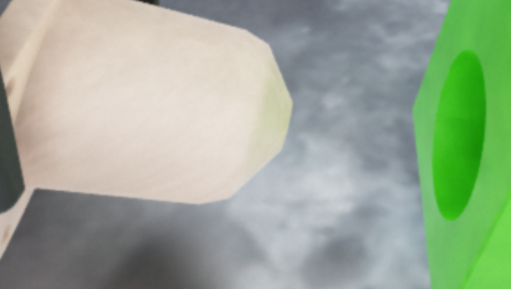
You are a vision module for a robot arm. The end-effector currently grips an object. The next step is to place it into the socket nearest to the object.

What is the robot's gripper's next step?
Tilt the object's back end 4 degrees down in the image and 3 degrees away from the camera, pivoting on its leading end. Move the object 2.2 mm up in the image and 1.7 mm toward the camera. Then push it straight in.
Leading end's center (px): (285, 125)
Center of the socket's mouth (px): (456, 132)
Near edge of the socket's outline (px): (484, 134)
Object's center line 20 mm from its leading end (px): (168, 104)
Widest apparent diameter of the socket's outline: 173 px
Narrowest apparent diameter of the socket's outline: 50 px
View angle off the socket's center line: 73 degrees
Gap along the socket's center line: 32.0 mm
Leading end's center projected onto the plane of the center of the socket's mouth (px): (452, 143)
